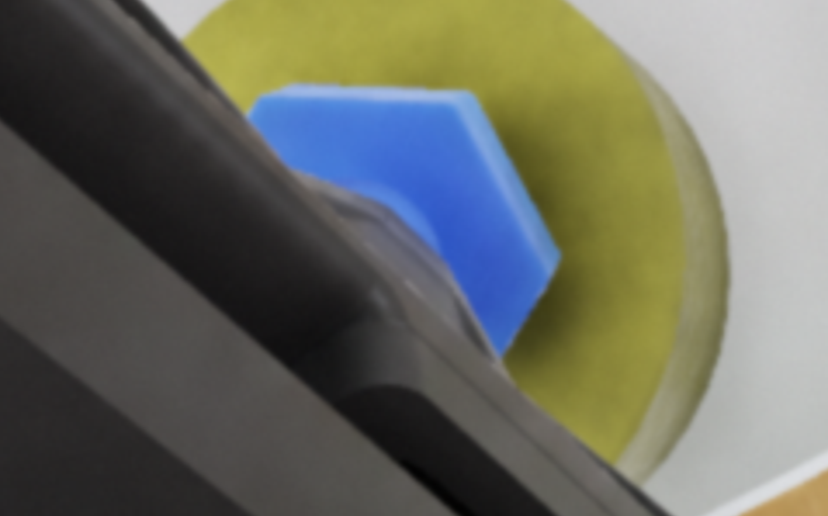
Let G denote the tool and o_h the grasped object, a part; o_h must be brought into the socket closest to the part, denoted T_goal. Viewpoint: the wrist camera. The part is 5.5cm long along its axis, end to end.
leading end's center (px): (378, 246)
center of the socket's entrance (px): (363, 253)
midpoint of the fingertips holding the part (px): (314, 304)
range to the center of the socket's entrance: 21.3 cm
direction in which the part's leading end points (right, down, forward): [0.17, -0.11, 0.98]
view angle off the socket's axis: 24°
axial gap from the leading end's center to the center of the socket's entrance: 9.1 mm
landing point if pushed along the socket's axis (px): (404, 251)
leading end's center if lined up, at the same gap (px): (336, 248)
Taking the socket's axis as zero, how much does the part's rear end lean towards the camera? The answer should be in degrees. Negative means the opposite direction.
13
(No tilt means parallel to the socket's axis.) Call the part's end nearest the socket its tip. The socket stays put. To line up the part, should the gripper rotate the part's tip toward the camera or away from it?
Rotate the tip 13° toward the camera.
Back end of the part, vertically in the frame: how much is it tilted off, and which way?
14°, down
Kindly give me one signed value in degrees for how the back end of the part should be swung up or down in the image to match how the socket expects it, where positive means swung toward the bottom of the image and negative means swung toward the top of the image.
-14°
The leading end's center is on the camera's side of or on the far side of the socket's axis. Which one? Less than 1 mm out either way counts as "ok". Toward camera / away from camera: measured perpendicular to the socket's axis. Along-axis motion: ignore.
camera's side
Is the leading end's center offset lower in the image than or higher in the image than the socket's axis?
higher
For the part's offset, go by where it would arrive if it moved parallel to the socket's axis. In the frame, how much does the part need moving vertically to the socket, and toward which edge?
1.4 mm, toward the bottom edge
